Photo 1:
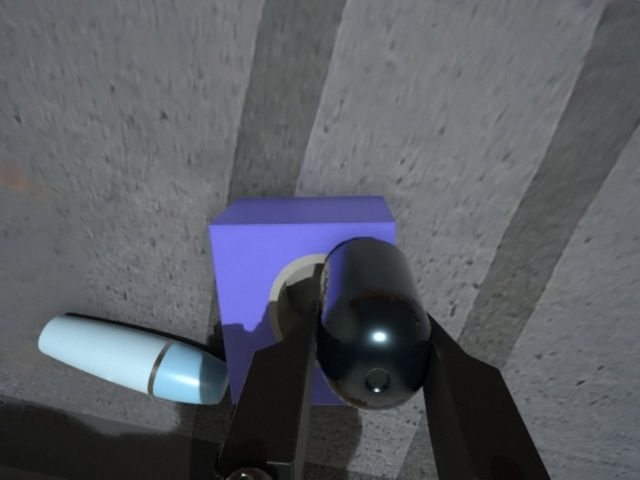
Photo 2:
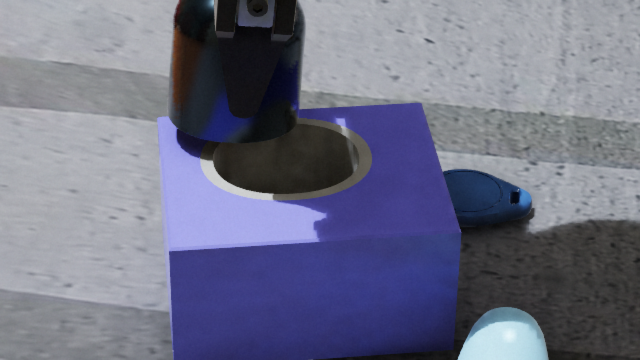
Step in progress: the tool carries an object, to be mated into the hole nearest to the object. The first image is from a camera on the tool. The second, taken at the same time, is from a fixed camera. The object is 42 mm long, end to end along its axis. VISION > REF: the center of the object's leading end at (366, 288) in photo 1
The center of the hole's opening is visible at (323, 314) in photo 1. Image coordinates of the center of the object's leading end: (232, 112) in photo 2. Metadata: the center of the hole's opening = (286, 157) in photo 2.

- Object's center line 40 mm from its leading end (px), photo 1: (377, 375)
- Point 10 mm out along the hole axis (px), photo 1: (322, 329)
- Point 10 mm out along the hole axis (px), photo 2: (286, 127)
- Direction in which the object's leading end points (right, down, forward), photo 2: [-0.09, 0.82, 0.56]
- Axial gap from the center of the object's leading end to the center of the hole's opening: 6.1 mm
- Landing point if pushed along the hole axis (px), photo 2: (233, 130)
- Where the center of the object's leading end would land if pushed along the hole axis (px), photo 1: (365, 280)
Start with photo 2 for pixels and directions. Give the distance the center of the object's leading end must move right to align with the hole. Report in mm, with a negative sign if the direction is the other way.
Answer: 14.8
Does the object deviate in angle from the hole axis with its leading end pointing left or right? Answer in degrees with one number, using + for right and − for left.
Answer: -5
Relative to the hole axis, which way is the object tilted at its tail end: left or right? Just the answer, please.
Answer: Right
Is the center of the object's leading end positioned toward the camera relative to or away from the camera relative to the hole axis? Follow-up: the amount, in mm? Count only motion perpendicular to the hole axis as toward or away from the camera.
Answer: Away, 13.9 mm
